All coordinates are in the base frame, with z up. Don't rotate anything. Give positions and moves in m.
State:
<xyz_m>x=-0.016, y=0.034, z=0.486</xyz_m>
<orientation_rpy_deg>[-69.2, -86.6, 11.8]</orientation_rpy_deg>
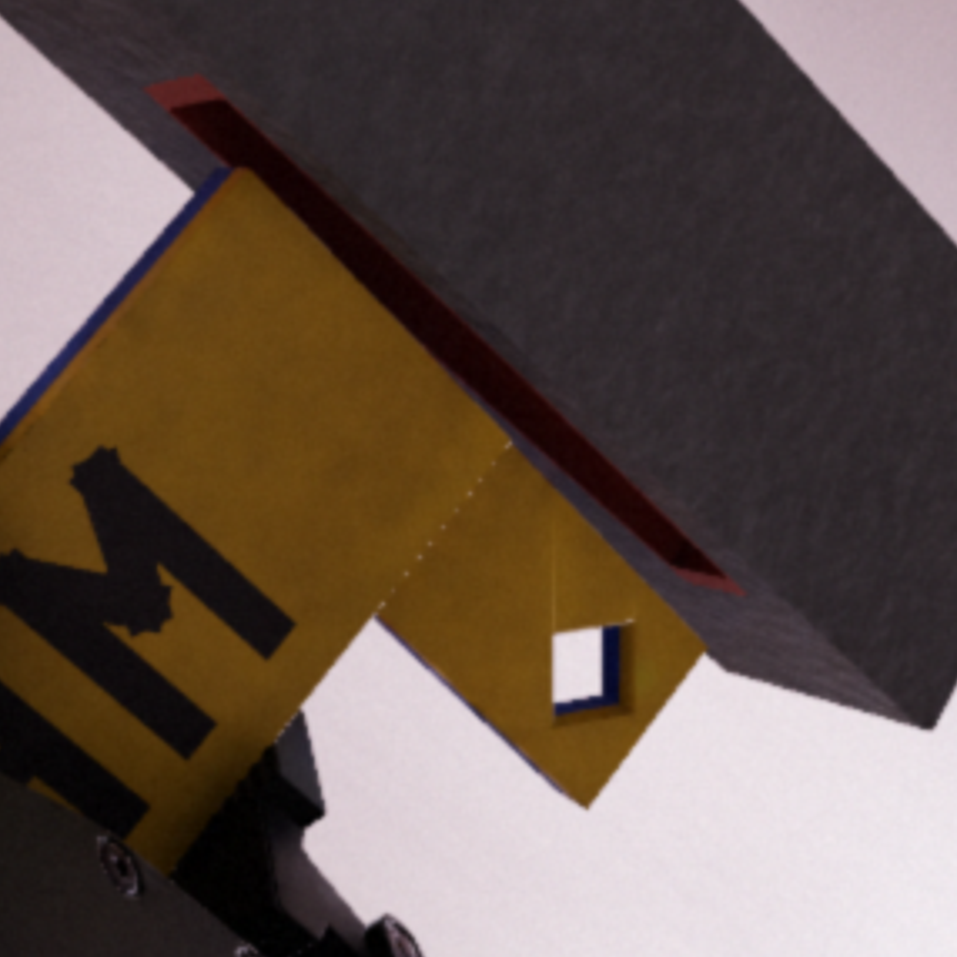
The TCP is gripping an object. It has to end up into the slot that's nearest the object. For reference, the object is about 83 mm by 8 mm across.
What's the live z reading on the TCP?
0.486
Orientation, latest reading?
[-69.2, -86.6, 11.8]
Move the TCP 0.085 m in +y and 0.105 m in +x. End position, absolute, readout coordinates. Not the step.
x=0.089, y=0.119, z=0.486
